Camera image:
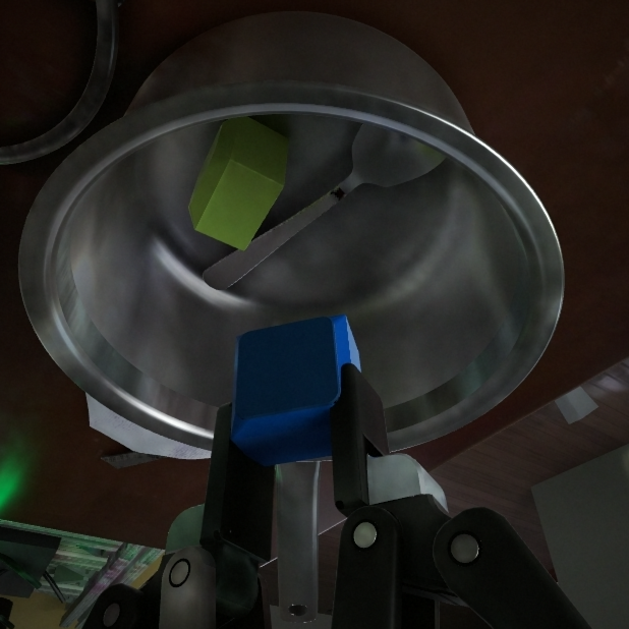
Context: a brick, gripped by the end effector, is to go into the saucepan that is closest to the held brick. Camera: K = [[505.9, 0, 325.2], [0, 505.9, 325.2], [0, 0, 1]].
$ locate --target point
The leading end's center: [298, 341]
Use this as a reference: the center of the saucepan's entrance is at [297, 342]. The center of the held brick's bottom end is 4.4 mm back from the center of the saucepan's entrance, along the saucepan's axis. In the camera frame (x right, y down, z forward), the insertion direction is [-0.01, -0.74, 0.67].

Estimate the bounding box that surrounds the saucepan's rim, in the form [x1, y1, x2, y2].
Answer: [46, 113, 537, 454]
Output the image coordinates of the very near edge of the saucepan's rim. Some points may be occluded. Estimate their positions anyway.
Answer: [305, 113]
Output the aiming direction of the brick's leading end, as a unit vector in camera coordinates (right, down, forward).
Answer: [-0.06, -0.79, 0.60]
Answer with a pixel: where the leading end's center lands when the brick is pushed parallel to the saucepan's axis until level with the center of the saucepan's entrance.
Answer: [298, 330]
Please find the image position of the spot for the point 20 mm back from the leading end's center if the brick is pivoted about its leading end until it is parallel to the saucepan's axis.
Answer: [296, 398]
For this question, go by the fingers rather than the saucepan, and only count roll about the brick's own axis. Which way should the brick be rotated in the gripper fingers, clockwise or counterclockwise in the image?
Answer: Counterclockwise
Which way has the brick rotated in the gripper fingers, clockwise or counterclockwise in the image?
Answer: Clockwise
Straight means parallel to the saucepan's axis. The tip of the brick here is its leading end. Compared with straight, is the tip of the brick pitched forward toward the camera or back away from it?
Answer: The tip is pitched forward toward the camera.
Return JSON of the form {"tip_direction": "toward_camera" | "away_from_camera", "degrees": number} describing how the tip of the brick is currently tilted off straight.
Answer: {"tip_direction": "toward_camera", "degrees": 5}
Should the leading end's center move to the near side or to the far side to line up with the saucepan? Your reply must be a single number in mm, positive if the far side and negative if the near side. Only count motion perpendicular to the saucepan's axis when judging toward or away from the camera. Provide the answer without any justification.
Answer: 5.6
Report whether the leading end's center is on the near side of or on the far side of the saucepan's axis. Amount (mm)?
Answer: 5.6 mm to the near side
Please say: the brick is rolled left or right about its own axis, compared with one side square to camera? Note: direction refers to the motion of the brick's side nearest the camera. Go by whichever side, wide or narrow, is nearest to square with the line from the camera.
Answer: Left
